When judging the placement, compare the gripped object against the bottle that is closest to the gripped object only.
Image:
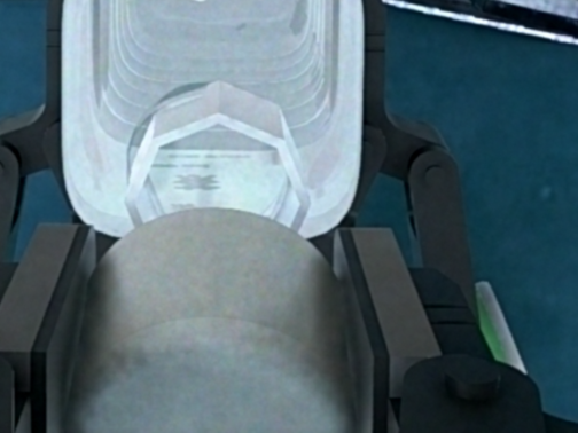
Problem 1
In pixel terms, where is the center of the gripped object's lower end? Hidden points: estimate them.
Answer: (214, 319)
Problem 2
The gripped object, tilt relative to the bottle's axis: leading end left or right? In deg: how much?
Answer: 0 degrees
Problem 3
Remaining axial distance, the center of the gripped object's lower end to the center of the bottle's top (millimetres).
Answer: 25.0 mm
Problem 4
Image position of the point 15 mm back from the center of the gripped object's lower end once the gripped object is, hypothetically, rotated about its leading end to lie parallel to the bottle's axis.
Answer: (212, 383)
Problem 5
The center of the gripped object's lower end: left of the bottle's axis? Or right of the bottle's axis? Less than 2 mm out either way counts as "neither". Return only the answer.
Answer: neither
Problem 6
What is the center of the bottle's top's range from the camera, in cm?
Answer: 17.6 cm
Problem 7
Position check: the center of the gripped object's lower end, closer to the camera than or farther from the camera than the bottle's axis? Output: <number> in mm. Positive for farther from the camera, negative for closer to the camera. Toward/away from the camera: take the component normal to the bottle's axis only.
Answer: +5.0
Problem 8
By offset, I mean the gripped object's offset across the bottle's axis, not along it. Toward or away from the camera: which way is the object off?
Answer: Away from the camera
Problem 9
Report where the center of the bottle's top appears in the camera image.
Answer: (217, 204)
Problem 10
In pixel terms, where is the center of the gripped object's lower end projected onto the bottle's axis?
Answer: (215, 280)
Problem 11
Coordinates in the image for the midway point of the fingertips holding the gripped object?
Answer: (213, 322)
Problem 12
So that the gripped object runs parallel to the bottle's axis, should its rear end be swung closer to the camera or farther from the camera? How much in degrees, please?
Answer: closer, 13 degrees
